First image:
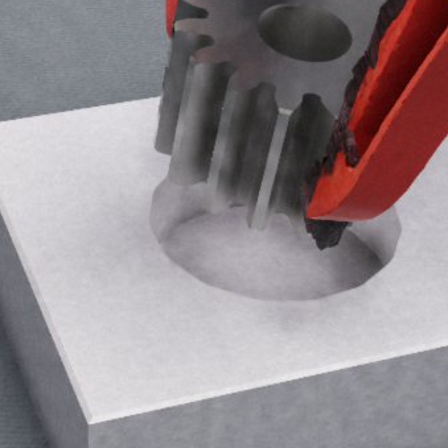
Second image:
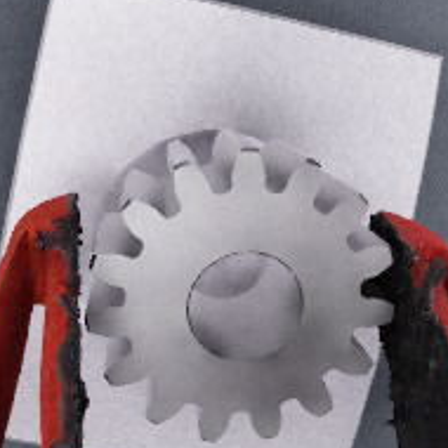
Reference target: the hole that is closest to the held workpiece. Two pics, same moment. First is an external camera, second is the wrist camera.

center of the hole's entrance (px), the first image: (275, 216)
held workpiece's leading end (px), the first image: (275, 151)
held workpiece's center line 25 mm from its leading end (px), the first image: (303, 35)
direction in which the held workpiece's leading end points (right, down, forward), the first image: [-0.17, 0.71, 0.69]
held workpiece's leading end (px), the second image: (223, 255)
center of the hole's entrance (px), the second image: (209, 248)
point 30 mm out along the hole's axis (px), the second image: (251, 289)
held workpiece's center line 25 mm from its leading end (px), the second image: (245, 306)
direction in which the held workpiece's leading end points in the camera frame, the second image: [0.02, -0.02, 1.00]
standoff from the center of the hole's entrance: 0.0161 m
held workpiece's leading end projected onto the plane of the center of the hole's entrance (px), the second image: (204, 237)
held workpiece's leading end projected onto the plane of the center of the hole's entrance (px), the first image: (268, 223)
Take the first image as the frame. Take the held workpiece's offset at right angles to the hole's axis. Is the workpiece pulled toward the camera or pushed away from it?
pulled
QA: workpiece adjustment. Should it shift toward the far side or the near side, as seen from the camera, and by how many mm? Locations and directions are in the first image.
Far side, 2.1 mm
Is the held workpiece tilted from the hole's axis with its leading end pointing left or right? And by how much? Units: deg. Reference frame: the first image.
left, 6°
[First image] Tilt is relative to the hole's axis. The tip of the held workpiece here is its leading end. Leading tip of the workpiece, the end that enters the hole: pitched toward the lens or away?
Away
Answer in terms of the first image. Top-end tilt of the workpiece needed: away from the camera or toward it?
The top end needs tilting 3° away from the camera.
